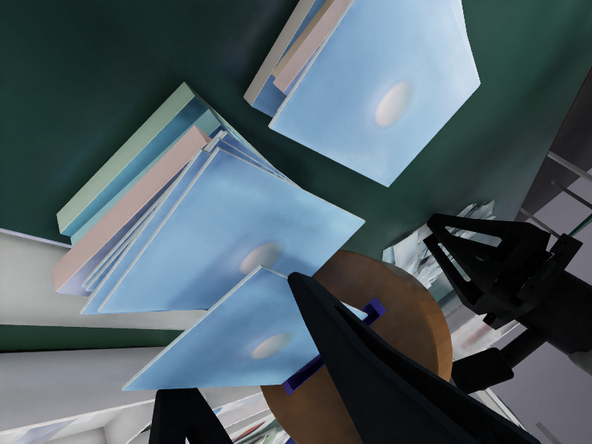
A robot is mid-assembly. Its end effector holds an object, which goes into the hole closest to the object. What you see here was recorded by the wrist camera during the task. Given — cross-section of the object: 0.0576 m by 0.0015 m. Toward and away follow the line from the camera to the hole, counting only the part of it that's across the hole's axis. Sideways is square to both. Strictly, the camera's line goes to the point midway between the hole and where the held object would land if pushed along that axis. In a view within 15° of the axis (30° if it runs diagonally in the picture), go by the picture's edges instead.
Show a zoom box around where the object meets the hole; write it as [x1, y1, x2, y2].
[120, 144, 420, 444]
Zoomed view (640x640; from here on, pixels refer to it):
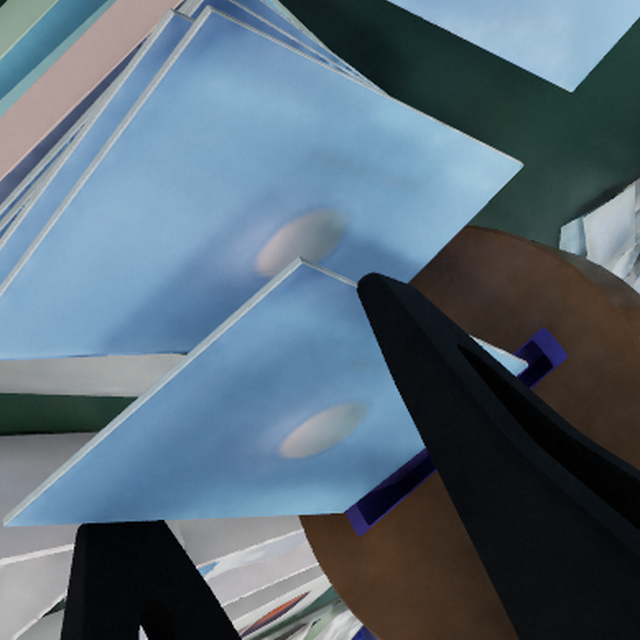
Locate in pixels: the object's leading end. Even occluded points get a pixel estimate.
(431, 439)
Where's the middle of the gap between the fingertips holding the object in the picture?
(242, 402)
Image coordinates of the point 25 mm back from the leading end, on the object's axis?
(377, 431)
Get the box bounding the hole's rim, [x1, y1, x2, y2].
[353, 338, 554, 527]
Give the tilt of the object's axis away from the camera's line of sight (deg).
26°
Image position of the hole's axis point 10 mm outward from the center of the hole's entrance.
(427, 442)
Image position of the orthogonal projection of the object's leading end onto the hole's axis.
(434, 440)
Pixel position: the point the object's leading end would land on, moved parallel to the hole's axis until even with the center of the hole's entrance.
(444, 435)
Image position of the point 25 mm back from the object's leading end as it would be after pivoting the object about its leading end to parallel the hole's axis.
(373, 455)
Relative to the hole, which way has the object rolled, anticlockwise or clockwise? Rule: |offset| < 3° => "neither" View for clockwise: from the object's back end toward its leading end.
neither
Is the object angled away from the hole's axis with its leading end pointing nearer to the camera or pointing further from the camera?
Further
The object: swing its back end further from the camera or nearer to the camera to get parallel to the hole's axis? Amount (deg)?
Further, 5°
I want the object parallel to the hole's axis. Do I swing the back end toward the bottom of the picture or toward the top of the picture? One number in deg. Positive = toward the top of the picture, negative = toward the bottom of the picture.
-9
